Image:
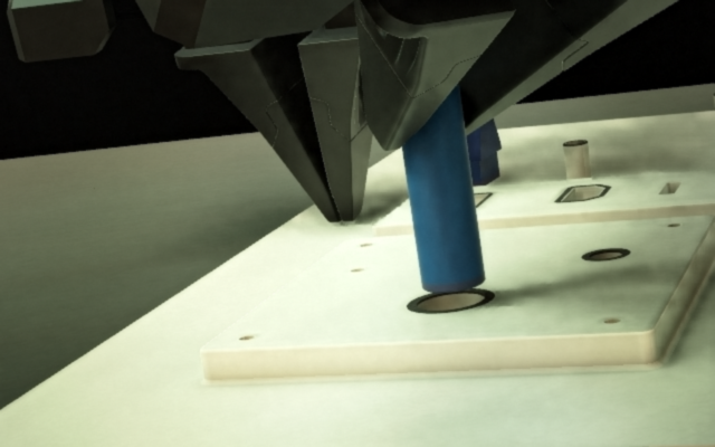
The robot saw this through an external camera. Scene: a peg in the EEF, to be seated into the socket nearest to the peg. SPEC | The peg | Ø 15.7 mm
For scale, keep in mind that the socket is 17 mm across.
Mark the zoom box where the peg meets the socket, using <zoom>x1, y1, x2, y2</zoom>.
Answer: <zoom>290, 40, 630, 380</zoom>
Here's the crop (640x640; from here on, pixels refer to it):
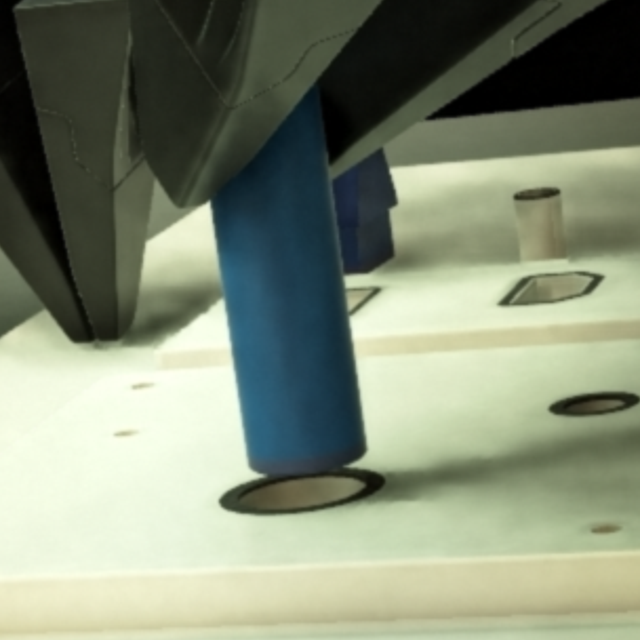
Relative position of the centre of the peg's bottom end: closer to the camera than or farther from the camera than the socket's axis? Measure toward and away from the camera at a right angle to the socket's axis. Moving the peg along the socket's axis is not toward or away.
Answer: closer
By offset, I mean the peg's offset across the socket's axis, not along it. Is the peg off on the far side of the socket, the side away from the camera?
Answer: No
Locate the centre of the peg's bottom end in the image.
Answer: (308, 460)
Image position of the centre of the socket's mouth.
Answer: (301, 490)
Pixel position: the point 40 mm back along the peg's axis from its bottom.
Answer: (265, 159)
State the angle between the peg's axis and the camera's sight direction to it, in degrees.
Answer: 76°
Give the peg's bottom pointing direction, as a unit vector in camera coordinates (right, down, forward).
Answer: [0.15, 0.97, 0.19]
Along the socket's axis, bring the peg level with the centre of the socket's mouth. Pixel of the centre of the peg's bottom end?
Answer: (313, 496)
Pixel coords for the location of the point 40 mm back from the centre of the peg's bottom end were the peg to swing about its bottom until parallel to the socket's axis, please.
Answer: (267, 159)
